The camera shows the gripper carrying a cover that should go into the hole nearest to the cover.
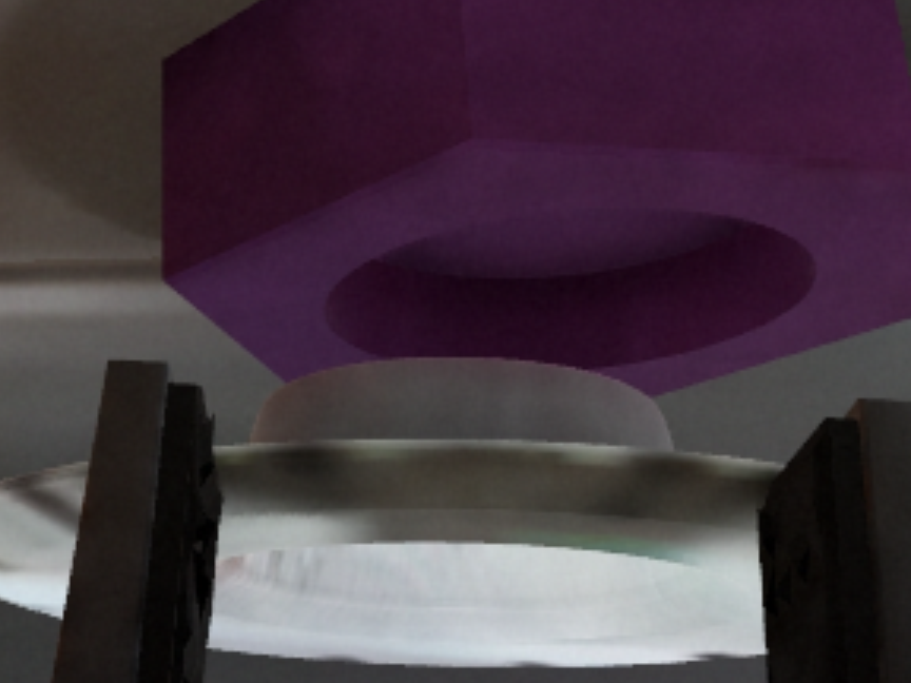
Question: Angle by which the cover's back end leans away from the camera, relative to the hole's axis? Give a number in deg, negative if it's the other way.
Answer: +0.6

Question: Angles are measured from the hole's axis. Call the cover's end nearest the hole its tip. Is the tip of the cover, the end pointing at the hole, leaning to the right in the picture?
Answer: Yes

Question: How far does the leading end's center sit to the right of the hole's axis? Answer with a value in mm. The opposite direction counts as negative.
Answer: -12.0
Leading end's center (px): (459, 409)
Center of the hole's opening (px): (567, 300)
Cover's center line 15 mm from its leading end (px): (458, 558)
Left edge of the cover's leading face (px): (260, 409)
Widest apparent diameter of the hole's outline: 495 px
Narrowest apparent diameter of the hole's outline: 159 px
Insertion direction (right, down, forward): [-0.05, -0.91, 0.42]
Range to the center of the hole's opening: 19.3 cm
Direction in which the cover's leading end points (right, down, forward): [0.03, -0.91, 0.41]
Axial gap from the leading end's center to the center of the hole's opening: 10.6 mm
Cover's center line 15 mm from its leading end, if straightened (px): (470, 557)
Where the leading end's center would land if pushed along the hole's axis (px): (452, 311)
